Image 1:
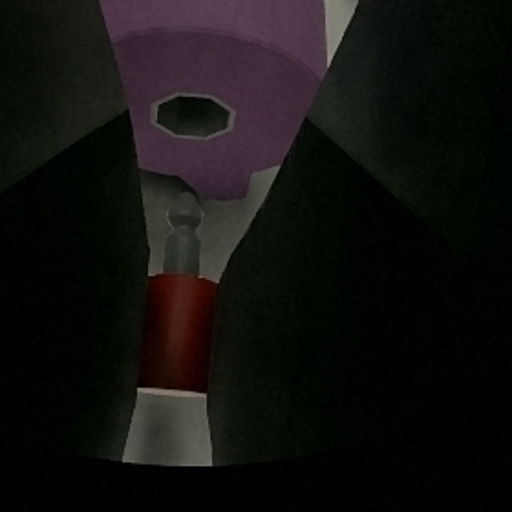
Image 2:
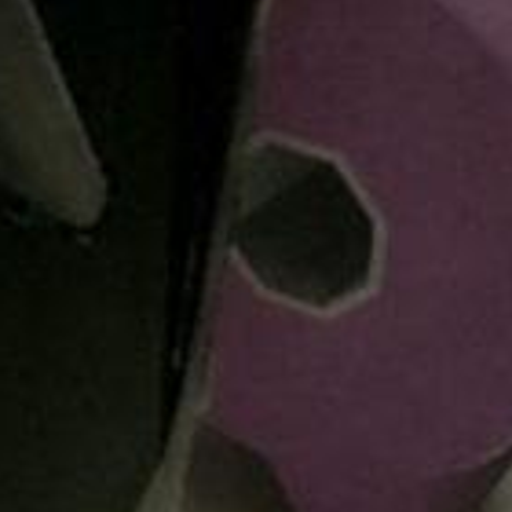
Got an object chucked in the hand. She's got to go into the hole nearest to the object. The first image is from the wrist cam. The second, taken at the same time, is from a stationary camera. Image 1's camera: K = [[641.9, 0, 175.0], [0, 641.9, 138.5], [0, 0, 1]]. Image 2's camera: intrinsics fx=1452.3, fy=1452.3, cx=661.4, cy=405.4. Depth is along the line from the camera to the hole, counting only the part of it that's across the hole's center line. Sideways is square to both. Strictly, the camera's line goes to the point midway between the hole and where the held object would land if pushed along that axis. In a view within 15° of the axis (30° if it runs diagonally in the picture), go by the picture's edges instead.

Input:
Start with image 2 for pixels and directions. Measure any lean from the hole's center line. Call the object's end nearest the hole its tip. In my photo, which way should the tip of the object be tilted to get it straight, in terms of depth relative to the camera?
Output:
Away from the camera

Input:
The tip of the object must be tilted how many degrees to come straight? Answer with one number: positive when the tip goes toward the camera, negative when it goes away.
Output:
-4°

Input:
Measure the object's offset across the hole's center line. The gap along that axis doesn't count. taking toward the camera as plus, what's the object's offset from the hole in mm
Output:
-3.2 mm

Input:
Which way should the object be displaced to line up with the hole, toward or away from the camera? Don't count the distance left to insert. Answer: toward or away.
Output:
toward
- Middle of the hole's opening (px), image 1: (192, 117)
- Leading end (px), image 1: (186, 193)
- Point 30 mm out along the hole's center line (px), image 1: (179, 286)
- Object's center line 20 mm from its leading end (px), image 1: (177, 314)
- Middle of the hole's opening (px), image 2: (297, 227)
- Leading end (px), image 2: (201, 350)
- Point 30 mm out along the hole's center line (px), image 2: (28, 426)
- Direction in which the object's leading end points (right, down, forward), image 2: [0.34, -0.56, 0.76]
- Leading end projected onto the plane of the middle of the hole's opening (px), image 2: (295, 276)
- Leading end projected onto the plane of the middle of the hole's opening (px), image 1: (191, 130)
